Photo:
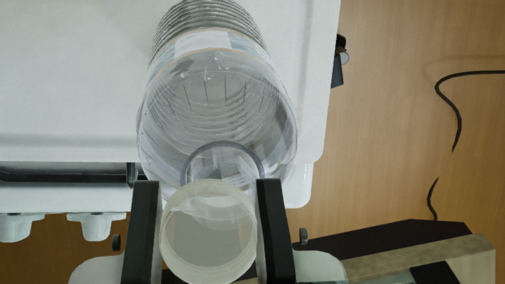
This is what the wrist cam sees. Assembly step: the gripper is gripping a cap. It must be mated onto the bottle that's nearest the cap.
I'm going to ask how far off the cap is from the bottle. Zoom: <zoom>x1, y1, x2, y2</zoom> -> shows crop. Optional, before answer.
<zoom>110, 84, 310, 284</zoom>
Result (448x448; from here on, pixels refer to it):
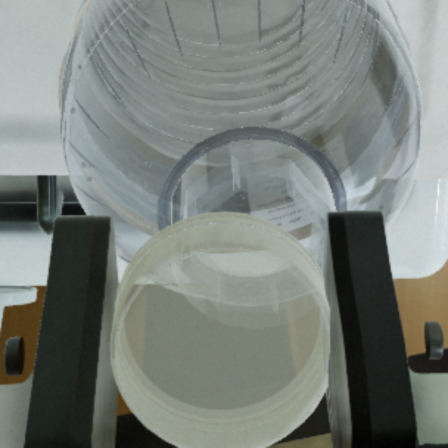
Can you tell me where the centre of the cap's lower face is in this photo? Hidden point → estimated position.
x=222, y=317
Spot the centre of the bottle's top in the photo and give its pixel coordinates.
x=257, y=249
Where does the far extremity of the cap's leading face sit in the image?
x=231, y=419
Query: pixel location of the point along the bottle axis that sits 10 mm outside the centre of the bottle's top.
x=261, y=285
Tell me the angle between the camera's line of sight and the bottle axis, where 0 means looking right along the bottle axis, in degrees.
29°
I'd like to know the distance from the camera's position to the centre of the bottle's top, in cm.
19.1 cm
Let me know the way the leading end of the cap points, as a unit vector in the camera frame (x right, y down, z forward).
[-0.08, -0.17, 0.98]
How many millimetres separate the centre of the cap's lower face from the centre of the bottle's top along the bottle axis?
21 mm
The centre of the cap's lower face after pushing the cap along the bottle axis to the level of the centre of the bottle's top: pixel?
x=218, y=237
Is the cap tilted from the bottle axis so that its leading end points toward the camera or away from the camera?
away
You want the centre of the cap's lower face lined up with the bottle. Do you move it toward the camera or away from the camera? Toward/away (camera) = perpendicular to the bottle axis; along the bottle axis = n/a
away
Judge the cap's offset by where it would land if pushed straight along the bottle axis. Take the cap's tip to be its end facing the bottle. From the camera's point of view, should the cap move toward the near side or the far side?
Toward the far side.
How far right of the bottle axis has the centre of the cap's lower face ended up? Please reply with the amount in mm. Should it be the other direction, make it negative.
-5
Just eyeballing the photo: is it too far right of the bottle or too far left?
It's too far left.
